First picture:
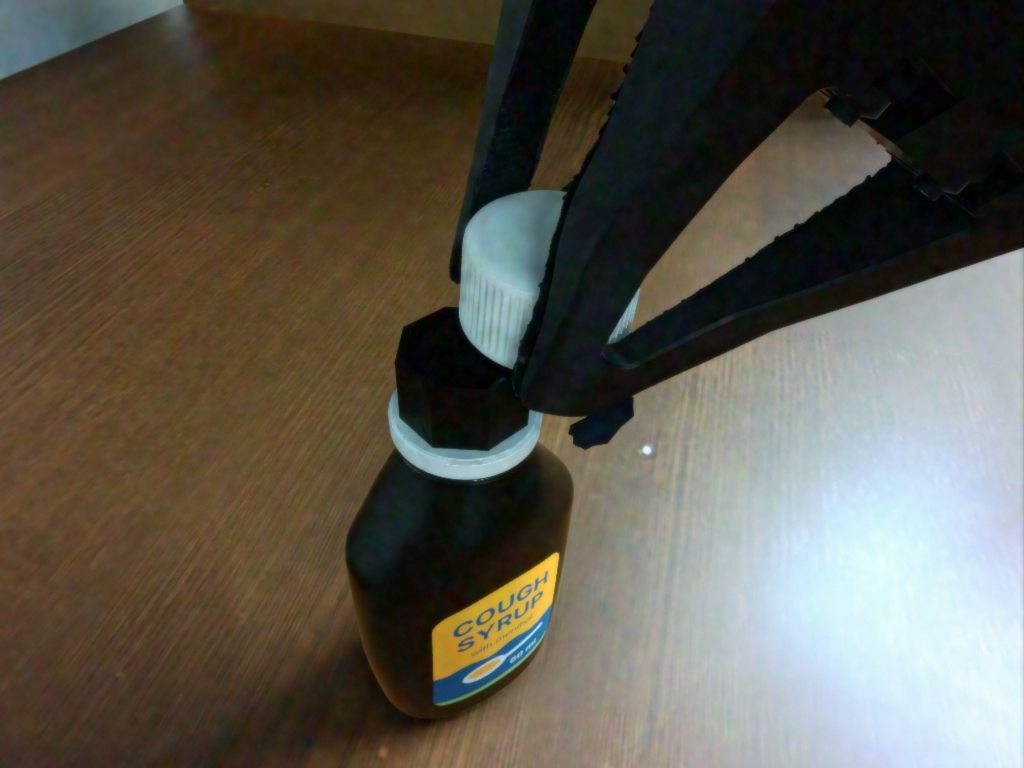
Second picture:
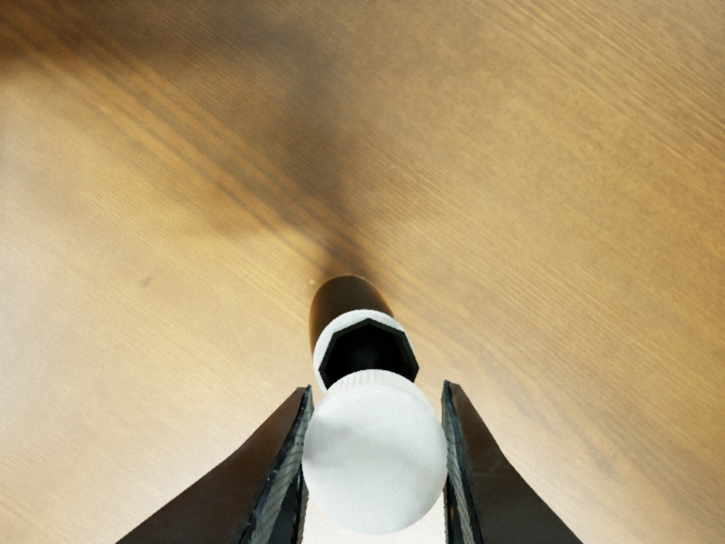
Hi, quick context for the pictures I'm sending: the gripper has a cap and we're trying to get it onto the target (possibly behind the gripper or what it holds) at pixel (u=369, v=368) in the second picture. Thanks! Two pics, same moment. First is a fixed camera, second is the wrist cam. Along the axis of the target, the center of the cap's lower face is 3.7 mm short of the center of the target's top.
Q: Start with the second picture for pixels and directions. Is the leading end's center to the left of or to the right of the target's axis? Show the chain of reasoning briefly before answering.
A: Leading end at (373, 434), target at (369, 368)
Gap along the axis ≈ 3.7 mm
Pushed straight on, it lands at (372, 430)
Its miss has a component of 2.7 px right
Scale that way ≈ 4.02 px/mm
Offset = 2.7 / 4.02 = 0.7 mm
So: right

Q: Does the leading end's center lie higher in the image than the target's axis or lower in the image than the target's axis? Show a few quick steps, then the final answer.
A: Leading end at (373, 434), target at (369, 368)
Gap along the axis ≈ 3.7 mm
Pushed straight on, it lands at (372, 430)
Its miss has a component of 61.3 px toward the bottom of the picture
Scale that way ≈ 4.12 px/mm
Offset = 61.3 / 4.12 = 14.9 mm
So: lower

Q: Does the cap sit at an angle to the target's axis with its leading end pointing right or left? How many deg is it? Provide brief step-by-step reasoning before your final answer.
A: Leading end at (373, 434)
10 mm back along its center line: (374, 448)
If it were straight, that would be at (378, 449)
The difference has a component of 4.2 px left
At about 4.66 px/mm, that's 4.2 / 4.66 = 0.9 mm
Its rear end leans asin(0.9 / 10) = 5° that way, so its leading end points right
So: right, 5 degrees
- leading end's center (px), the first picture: (545, 314)
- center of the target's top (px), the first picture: (466, 347)
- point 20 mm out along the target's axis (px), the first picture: (467, 247)
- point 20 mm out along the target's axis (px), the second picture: (378, 384)
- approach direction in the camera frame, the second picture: [-0.08, 0.07, 0.99]
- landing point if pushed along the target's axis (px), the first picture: (543, 330)
